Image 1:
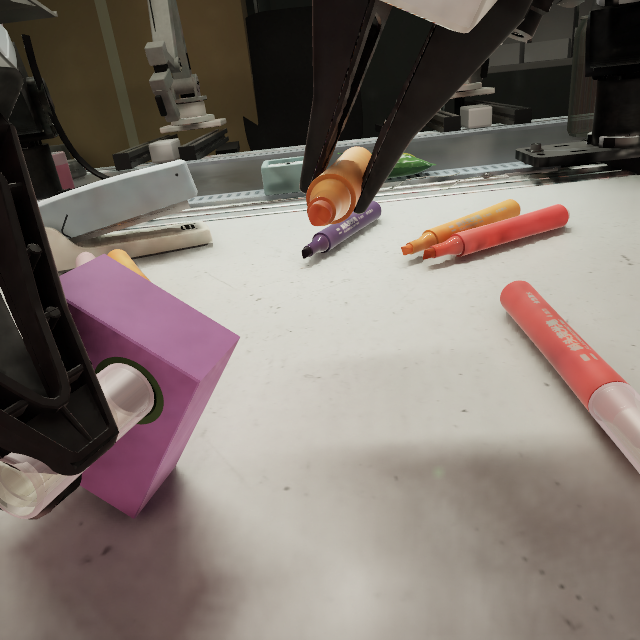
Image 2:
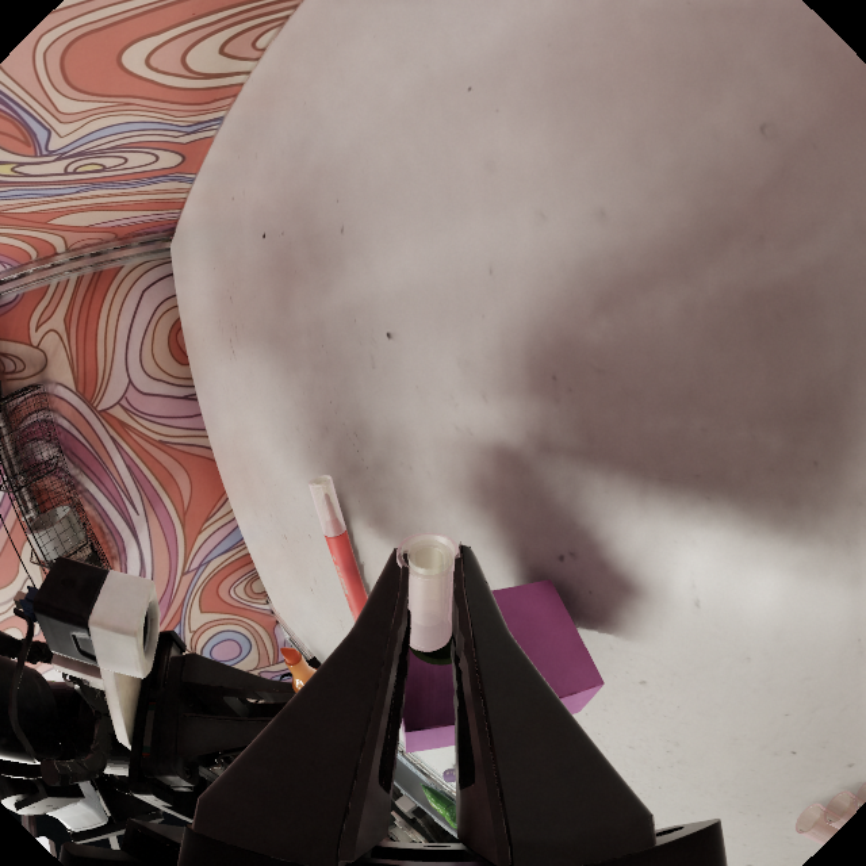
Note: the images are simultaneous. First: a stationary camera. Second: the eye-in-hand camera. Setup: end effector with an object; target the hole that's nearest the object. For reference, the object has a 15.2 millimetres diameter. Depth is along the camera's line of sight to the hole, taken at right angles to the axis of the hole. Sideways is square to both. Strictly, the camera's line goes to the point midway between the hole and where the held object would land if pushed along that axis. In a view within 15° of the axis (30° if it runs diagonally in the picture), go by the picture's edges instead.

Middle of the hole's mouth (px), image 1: (128, 391)
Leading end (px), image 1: (127, 390)
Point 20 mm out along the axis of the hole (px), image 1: (76, 439)
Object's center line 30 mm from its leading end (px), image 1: (35, 465)
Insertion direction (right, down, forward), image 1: [0.28, -0.42, 0.86]
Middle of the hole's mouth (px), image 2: (439, 637)
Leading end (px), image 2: (426, 630)
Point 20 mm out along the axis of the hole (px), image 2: (443, 599)
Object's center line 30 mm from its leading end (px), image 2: (428, 570)
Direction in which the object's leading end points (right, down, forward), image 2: [-0.02, 0.86, 0.52]
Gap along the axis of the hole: 0.004 m
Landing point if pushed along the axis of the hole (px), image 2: (426, 636)
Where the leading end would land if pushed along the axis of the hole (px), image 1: (135, 382)

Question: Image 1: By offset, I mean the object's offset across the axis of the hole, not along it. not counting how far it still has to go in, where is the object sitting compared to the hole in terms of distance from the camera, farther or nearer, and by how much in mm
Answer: nearer, 4 mm

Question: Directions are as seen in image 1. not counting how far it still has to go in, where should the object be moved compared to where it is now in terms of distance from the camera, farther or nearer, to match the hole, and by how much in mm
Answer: farther, 4 mm

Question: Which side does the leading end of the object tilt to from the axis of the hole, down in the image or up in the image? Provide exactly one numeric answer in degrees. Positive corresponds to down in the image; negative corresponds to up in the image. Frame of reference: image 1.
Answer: 2

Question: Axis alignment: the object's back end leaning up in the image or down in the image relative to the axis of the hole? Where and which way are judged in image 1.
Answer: Up

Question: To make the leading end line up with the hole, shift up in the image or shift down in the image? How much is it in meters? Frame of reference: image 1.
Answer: 0.000 m
